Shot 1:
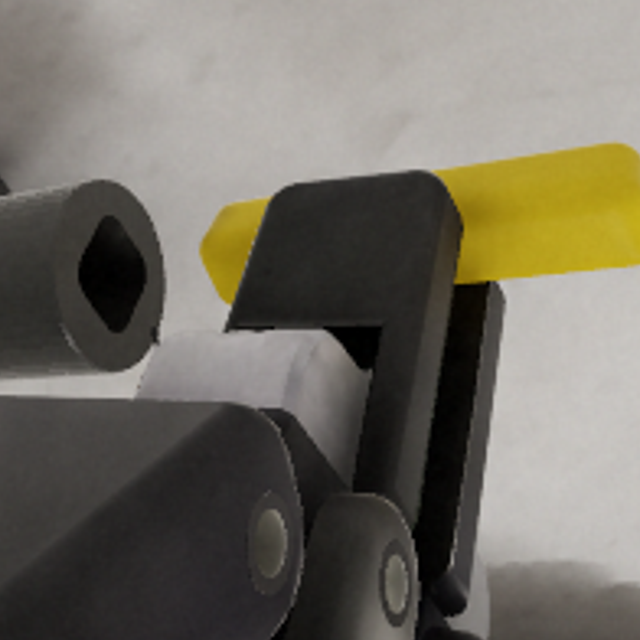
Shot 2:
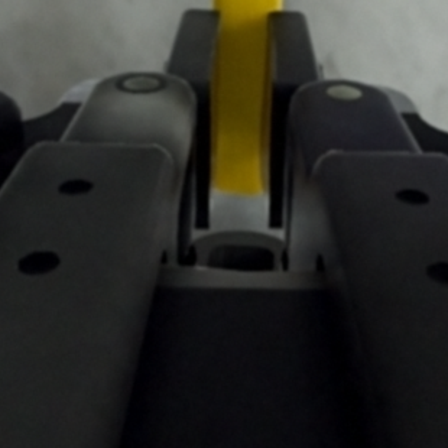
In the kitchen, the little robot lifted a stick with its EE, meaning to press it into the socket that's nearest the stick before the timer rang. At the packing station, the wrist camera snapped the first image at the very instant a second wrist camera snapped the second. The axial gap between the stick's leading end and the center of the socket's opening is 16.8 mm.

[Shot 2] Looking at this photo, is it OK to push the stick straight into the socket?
No. Roll the stick 8° counterclockwise, as seen from its tail end. Then guide it straight in.
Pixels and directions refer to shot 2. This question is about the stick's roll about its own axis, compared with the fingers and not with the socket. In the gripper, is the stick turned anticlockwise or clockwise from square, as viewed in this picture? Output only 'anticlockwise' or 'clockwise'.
clockwise
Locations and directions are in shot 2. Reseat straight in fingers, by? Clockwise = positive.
-13°
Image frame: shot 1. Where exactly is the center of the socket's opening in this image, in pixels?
(113, 273)
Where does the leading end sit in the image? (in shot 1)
(217, 256)
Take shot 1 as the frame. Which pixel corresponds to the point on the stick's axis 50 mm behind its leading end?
(624, 202)
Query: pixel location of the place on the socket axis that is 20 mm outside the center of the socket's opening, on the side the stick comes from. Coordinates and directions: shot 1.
(239, 257)
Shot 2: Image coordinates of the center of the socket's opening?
(240, 263)
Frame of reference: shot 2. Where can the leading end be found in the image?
(241, 186)
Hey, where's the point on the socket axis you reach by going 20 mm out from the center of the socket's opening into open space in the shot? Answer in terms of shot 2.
(243, 171)
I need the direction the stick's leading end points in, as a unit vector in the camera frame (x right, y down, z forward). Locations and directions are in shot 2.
[-0.04, 0.94, 0.34]
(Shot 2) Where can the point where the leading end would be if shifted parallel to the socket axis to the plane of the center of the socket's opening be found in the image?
(238, 262)
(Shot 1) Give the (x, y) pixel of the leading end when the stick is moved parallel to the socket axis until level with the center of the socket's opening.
(112, 269)
